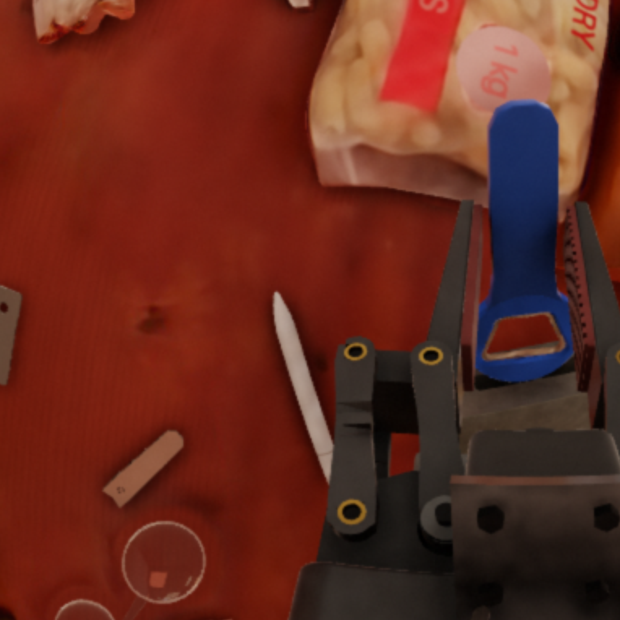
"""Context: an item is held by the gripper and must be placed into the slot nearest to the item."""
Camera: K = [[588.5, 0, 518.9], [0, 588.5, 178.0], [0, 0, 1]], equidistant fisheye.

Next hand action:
Twist the item 6° counterclockwise, as seen from its rear end. Shift the item 2.6 mm right and 10.0 mm away from the camera. Then slide it straight in.

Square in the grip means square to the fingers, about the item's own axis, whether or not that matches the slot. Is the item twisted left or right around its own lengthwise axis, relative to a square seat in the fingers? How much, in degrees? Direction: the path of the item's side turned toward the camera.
right, 10°

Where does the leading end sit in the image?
(523, 377)

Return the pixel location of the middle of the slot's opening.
(529, 373)

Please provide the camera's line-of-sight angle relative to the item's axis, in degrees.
46°

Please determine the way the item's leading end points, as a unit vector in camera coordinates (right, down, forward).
[0.00, 0.91, 0.42]

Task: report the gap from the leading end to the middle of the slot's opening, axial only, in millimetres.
6.8 mm

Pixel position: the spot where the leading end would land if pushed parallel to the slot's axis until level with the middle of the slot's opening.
(523, 388)
